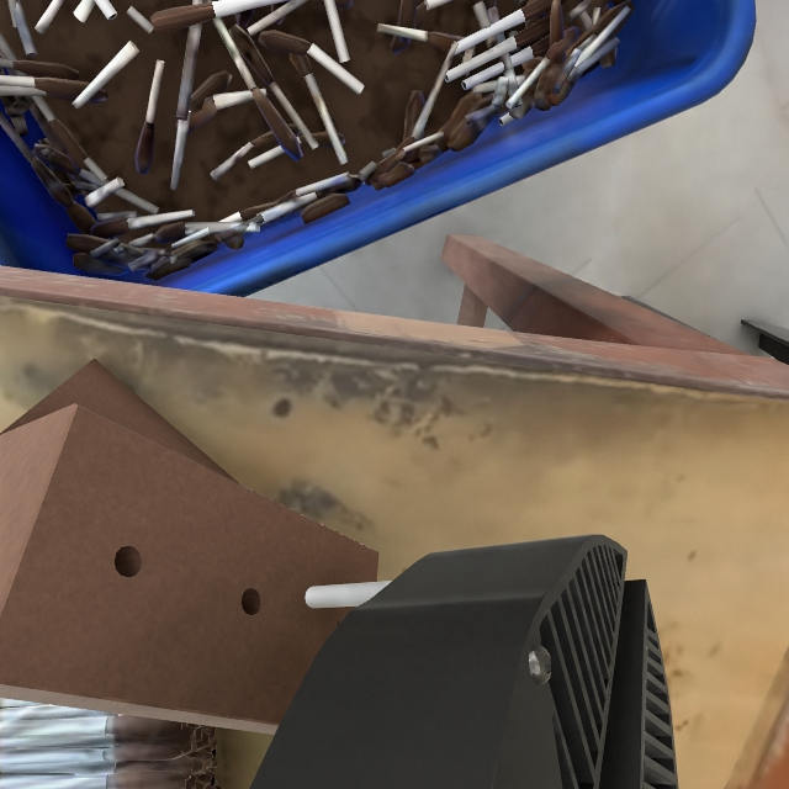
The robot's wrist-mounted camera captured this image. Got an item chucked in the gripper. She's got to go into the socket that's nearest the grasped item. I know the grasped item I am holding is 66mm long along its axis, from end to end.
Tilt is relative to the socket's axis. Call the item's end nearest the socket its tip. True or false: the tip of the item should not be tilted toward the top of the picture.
True

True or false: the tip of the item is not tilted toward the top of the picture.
False

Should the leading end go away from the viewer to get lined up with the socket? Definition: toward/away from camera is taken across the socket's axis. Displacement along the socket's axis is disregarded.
No

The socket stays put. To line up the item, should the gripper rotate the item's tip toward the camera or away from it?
Rotate the tip 2° toward the camera.

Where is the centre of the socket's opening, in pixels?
(251, 601)

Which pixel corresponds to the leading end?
(311, 597)

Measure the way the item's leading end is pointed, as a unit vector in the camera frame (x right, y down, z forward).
[-0.80, 0.22, 0.56]

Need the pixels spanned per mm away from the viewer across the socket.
3.2

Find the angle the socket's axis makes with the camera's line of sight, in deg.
44°

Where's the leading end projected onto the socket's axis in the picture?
(303, 595)

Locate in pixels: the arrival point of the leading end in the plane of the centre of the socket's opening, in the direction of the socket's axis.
(260, 603)

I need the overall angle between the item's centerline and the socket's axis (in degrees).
3°
